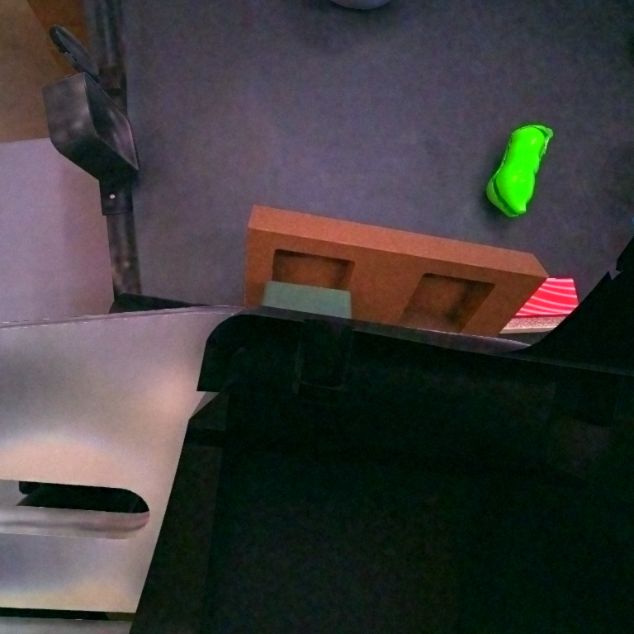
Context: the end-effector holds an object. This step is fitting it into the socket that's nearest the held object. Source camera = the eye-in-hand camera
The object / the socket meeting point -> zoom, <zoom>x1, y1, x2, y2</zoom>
<zoom>220, 240, 370, 390</zoom>
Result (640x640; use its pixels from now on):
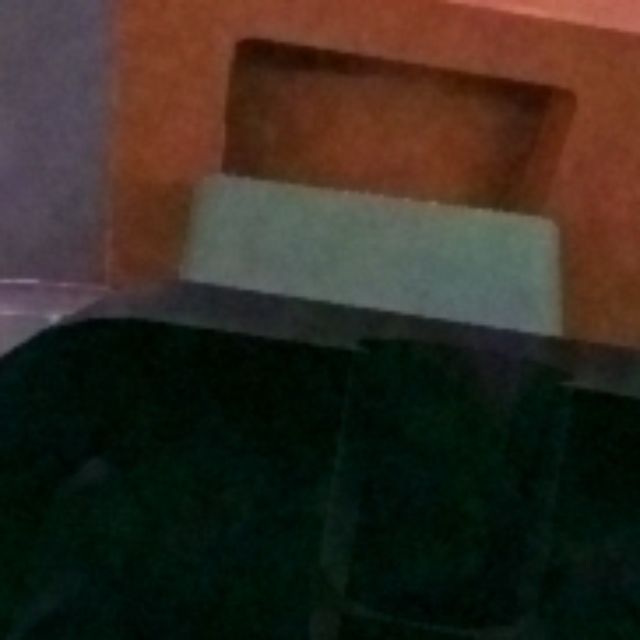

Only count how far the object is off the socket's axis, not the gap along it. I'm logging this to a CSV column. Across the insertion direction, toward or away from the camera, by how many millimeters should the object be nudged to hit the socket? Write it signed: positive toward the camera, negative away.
2

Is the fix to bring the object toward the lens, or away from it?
Toward the lens, 2 mm.

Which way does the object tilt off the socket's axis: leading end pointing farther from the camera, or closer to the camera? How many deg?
6° closer

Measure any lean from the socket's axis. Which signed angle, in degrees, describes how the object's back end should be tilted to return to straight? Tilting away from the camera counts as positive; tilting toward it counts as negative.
-6°

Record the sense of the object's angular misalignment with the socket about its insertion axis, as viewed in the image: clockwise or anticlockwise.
anticlockwise

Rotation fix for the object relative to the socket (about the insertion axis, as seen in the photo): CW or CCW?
CW

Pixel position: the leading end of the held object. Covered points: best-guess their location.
(359, 308)

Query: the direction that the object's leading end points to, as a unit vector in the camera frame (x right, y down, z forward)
[0.04, -0.79, 0.62]

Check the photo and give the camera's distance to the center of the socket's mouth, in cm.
16.8 cm

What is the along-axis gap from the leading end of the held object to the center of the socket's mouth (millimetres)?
17

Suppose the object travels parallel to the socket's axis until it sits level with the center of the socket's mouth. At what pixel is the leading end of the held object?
(364, 208)
